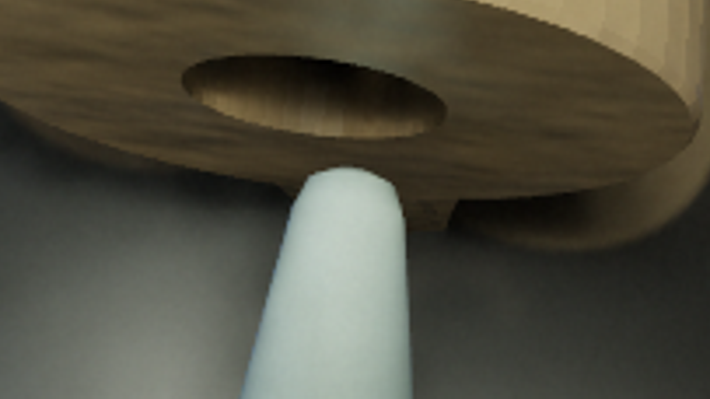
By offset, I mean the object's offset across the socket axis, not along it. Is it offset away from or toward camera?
Away
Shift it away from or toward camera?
Toward
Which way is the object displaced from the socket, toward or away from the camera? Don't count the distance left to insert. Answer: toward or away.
away
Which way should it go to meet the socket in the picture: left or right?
Left
